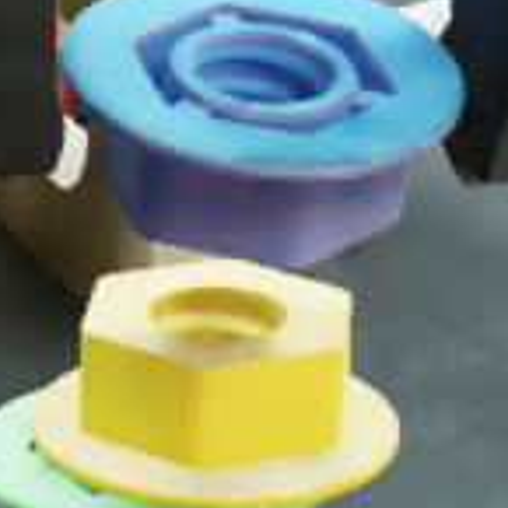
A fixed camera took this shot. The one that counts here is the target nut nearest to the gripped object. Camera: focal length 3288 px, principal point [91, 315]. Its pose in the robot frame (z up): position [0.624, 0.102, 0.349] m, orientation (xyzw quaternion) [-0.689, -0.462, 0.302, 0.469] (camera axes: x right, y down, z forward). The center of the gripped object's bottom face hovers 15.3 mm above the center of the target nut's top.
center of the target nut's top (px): [218, 310]
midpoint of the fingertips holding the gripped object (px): [251, 204]
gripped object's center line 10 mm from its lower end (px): [260, 89]
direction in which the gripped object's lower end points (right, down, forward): [-0.09, 0.84, 0.54]
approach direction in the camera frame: [-0.02, 0.93, 0.38]
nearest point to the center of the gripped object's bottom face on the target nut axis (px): [223, 153]
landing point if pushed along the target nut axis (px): [241, 350]

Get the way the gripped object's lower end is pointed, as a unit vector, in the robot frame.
[-0.20, 0.01, -0.98]

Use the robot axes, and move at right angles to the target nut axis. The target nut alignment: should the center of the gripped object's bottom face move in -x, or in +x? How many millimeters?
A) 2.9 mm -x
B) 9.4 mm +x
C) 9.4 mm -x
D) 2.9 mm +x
C

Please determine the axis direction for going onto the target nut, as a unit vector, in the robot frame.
[0.00, 0.00, -1.00]

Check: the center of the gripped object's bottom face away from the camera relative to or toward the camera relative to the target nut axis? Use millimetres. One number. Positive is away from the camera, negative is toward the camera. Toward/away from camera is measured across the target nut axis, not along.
-9.4

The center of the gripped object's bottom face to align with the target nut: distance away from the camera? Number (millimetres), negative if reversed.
9.4

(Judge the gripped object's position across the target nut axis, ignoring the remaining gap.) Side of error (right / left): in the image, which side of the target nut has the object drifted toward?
Right

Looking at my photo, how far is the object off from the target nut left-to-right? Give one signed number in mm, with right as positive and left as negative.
+2.3 mm

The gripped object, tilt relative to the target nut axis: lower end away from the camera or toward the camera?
away

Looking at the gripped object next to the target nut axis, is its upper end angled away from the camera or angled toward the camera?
toward

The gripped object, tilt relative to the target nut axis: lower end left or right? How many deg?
left, 4.5°

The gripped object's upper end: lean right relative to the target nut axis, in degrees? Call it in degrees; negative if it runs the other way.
4.5
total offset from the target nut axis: 9.6 mm
